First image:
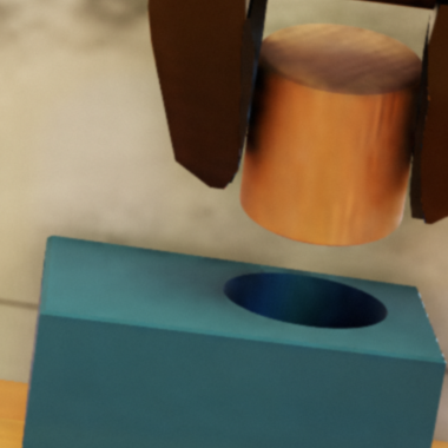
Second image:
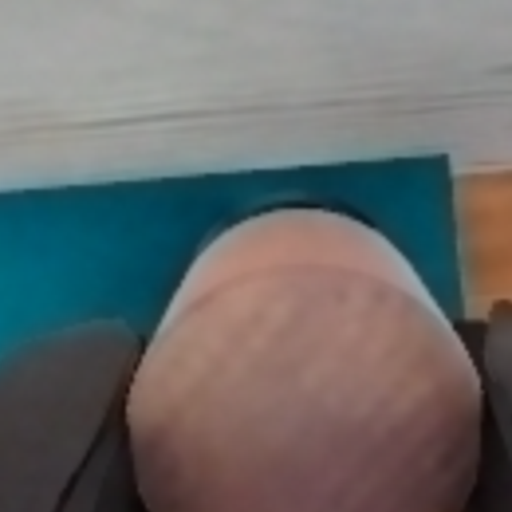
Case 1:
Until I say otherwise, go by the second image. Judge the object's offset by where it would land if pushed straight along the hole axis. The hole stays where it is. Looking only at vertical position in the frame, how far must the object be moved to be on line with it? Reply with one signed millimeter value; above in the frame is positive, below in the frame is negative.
+3 mm
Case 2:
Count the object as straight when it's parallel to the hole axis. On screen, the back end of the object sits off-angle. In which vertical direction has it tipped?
Down
